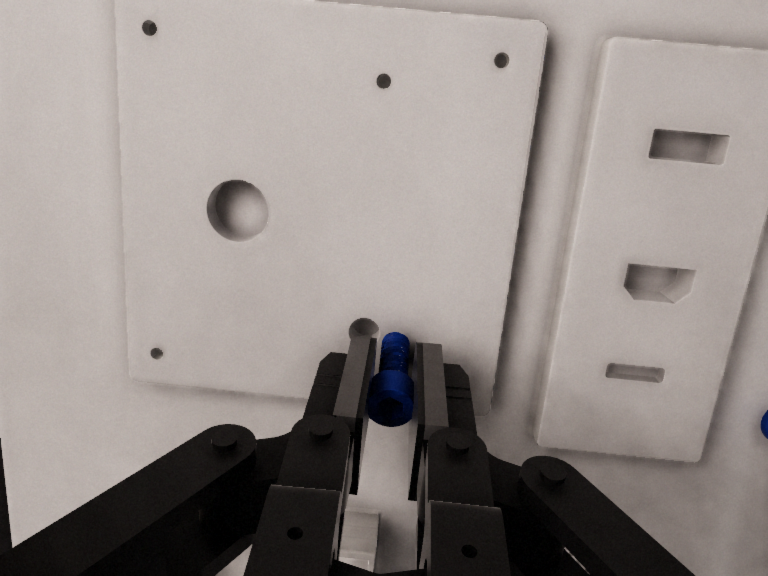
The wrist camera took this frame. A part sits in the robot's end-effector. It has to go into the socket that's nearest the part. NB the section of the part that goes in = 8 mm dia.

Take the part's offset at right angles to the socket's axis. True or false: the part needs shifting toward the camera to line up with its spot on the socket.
True

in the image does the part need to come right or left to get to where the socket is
left

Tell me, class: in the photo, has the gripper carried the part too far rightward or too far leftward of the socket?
It has carried it too far rightward.

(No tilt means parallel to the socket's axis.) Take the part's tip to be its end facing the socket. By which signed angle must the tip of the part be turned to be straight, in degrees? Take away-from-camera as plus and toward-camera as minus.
+14°

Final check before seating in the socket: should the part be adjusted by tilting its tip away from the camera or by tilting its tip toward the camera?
It should be adjusted by tilting its tip 14° away from the camera.

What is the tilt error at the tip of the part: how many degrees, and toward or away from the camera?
14° toward the camera
